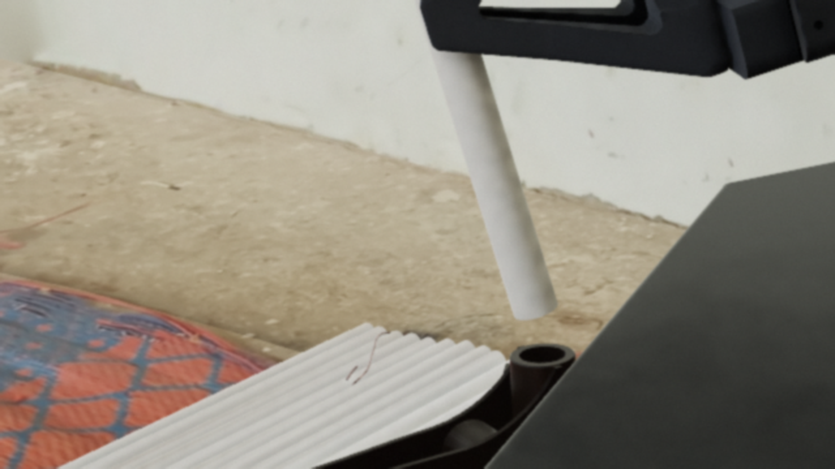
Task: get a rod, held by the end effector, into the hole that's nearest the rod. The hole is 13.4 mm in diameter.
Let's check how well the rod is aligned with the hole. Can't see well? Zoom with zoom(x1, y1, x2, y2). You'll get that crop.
zoom(400, 150, 670, 420)
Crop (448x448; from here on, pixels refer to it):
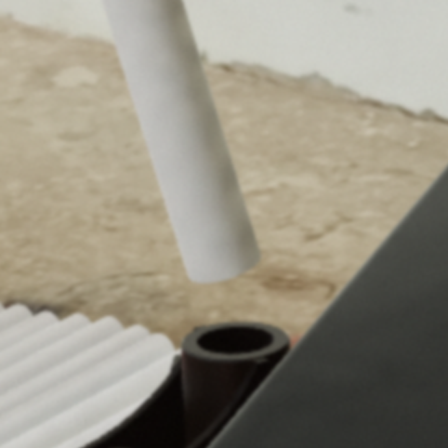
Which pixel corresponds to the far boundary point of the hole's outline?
(234, 327)
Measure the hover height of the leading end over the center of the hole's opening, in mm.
13 mm
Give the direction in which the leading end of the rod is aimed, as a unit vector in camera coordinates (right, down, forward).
[0.30, 0.91, 0.30]
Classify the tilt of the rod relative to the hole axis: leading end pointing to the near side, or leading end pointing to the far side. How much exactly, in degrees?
Far side, 2 degrees
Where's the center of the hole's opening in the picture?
(235, 340)
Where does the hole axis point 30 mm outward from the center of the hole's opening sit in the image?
(225, 179)
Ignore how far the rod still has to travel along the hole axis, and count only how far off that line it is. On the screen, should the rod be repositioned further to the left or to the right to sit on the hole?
It should be repositioned further to the right.
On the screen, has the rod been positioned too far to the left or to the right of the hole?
It has been positioned too far to the left.
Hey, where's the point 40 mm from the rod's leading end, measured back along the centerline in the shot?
(160, 57)
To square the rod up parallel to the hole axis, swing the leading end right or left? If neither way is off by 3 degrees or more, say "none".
Left
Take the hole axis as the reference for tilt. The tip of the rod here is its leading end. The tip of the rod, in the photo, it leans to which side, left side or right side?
right
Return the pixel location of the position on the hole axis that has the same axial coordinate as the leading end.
(231, 271)
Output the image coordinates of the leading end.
(224, 265)
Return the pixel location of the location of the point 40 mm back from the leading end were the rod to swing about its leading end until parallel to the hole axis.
(210, 47)
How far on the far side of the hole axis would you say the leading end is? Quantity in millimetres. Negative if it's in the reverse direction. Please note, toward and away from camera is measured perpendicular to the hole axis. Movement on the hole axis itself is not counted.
+3
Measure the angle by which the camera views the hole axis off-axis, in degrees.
69 degrees
